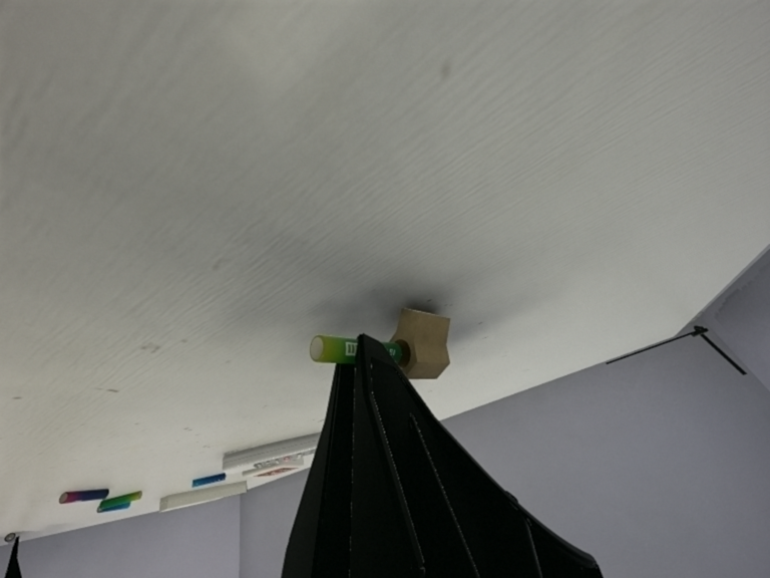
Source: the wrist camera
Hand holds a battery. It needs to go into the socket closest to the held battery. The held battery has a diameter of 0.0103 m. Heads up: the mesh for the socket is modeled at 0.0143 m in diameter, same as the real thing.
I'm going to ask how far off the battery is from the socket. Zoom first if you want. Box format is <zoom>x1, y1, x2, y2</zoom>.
<zoom>310, 270, 430, 390</zoom>
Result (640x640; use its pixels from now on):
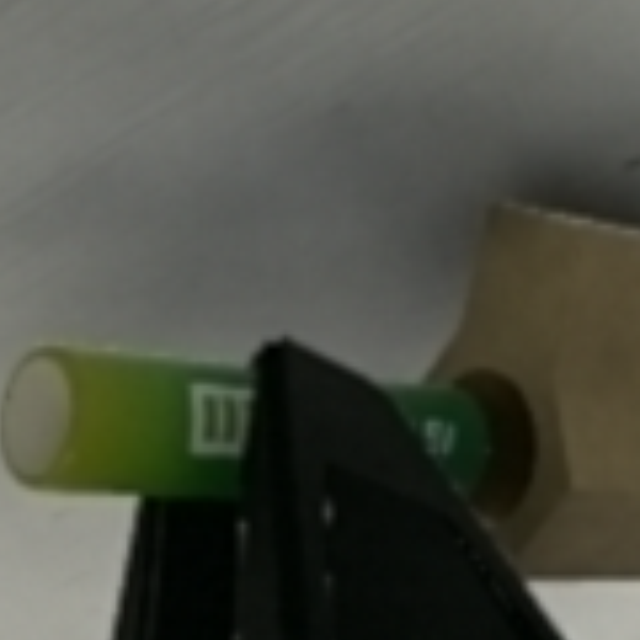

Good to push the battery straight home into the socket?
No. Swing the battery's tail end 5 degrees away from the camera, pivoting on its leading end. Then push it straight in.
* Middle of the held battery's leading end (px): (456, 445)
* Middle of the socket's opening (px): (479, 447)
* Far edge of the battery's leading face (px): (415, 442)
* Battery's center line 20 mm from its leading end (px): (292, 434)
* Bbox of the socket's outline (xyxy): [426, 368, 537, 529]
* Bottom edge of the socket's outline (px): (475, 529)
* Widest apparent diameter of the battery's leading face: 112 px
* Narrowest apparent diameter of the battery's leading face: 82 px
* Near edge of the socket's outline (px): (537, 451)
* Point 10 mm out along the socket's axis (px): (397, 442)
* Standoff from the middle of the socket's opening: 3.4 mm
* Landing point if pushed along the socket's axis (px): (483, 446)
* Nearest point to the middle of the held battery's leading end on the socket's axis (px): (452, 445)
